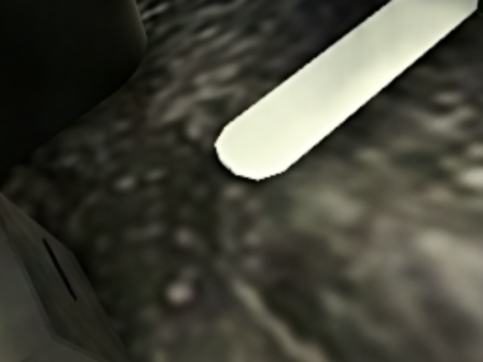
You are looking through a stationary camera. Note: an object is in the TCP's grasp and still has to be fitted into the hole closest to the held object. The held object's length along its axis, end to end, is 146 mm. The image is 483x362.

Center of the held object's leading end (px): x=229, y=168
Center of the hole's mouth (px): x=58, y=267
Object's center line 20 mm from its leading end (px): x=323, y=89
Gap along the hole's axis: 33.0 mm
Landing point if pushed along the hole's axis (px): x=69, y=281

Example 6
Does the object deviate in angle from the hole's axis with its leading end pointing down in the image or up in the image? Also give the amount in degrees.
4° down

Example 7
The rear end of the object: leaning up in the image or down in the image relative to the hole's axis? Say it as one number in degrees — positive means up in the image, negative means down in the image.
4

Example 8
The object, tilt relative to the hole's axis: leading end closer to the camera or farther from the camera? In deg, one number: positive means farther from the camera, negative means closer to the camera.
-4

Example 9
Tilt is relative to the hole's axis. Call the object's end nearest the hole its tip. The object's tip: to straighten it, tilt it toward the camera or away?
Away, by 4°.
